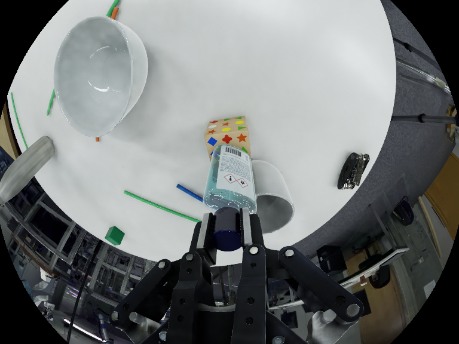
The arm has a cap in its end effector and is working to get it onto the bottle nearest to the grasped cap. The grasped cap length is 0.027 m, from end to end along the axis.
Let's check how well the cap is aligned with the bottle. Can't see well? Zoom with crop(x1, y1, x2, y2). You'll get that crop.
crop(170, 180, 270, 280)
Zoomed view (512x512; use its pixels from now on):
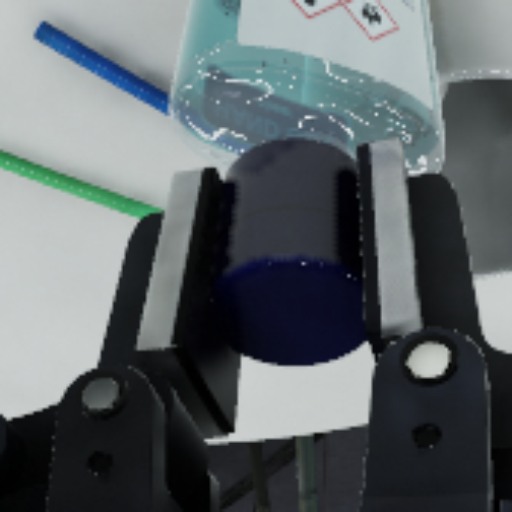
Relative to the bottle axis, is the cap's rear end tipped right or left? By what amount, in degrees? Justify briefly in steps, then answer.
Leading end at (295, 193)
20 mm back along its center line: (293, 285)
If it were straight, that would be at (291, 299)
The difference has a component of 2.0 px right
At about 6.9 px/mm, that's 2.0 / 6.9 = 0.3 mm
Its rear end leans asin(0.3 / 20) = 1° that way, so its leading end points left
=> right, 1°
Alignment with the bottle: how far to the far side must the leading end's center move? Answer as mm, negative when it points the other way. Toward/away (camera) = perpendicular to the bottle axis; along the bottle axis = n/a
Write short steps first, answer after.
Leading end at (295, 193), bottle at (309, 161)
Gap along the axis ≈ 6.5 mm
Pushed straight on, it lands at (297, 162)
Its miss has a component of 1.4 px to the far side
Scale that way ≈ 3.72 px/mm
Offset = 1.4 / 3.72 = 0.4 mm
=> -0.4
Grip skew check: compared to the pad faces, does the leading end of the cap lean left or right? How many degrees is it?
0°
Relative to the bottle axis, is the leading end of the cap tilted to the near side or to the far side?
far side
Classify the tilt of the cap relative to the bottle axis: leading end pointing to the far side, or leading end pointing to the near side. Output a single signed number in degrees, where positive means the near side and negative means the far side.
-11
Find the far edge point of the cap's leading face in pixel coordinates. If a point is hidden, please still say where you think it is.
(294, 244)
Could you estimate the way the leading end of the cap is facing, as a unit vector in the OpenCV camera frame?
[0.01, -0.44, 0.90]
